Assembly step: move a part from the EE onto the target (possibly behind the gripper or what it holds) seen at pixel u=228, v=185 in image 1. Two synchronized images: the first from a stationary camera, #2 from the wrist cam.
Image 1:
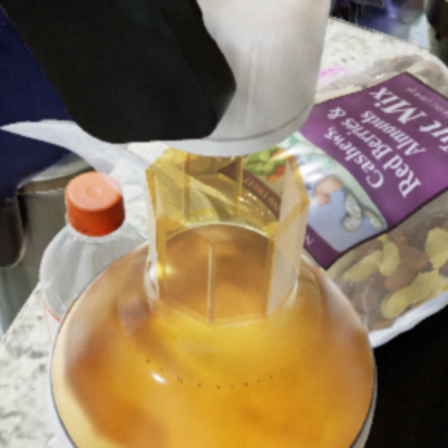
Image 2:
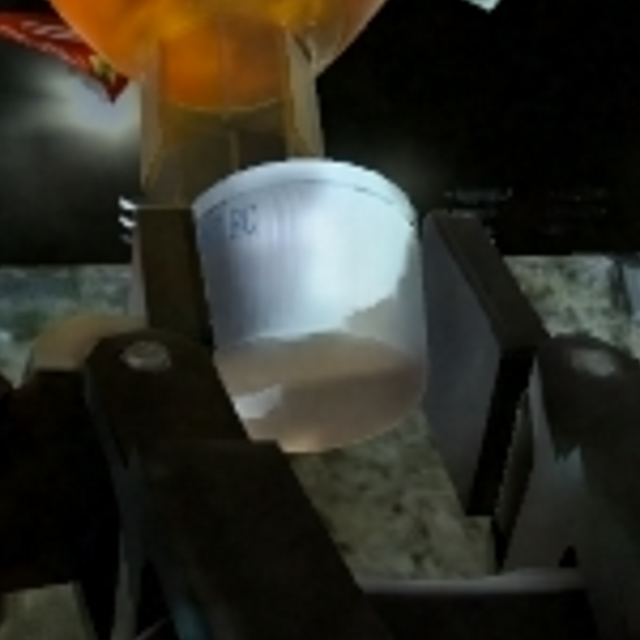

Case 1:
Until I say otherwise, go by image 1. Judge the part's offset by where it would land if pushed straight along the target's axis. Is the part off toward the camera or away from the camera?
away from the camera
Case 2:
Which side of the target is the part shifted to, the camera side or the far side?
The far side, 8.5 mm.
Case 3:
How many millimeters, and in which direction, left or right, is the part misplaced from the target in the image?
2.9 mm, left
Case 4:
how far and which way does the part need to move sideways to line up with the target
2.9 mm right
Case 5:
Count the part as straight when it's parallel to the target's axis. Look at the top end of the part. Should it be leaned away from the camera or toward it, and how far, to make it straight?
Away from the camera, 3 degrees
